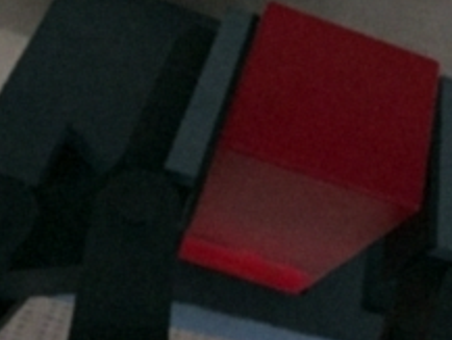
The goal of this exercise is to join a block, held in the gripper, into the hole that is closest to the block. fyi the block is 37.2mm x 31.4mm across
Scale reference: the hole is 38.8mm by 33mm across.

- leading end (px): [253, 224]
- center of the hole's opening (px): [258, 224]
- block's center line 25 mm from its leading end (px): [269, 202]
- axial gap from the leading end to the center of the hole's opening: 2.5 mm
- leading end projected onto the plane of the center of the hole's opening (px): [251, 227]
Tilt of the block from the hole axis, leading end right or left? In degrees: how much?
5.8° right
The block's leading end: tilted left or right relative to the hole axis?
right
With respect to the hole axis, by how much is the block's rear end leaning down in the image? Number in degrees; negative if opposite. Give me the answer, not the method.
2.6
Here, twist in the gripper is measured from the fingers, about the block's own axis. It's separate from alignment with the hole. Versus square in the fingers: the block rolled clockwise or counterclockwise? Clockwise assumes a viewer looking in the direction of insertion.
clockwise
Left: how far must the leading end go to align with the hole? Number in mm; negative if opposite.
-2.2
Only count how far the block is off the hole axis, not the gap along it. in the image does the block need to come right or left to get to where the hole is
right
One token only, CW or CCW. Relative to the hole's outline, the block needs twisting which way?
CCW
